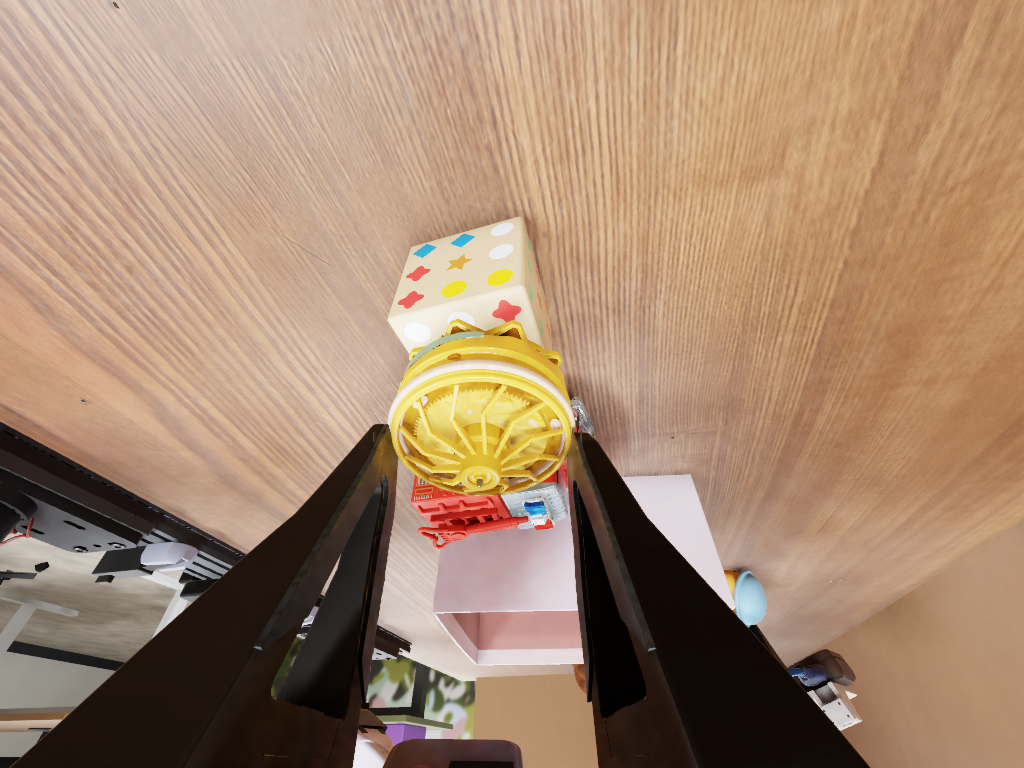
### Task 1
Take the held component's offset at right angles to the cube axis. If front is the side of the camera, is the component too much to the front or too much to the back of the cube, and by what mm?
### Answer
Too much to the front, 11.1 mm.
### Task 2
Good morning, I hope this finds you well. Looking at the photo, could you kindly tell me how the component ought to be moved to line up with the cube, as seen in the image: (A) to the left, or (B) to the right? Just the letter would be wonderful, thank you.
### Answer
A
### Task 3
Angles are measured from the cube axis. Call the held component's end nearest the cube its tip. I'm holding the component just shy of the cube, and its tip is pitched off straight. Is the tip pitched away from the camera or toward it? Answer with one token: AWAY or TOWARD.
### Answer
AWAY
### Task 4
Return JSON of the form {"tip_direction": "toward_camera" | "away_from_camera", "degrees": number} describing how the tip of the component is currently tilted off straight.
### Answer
{"tip_direction": "away_from_camera", "degrees": 6}
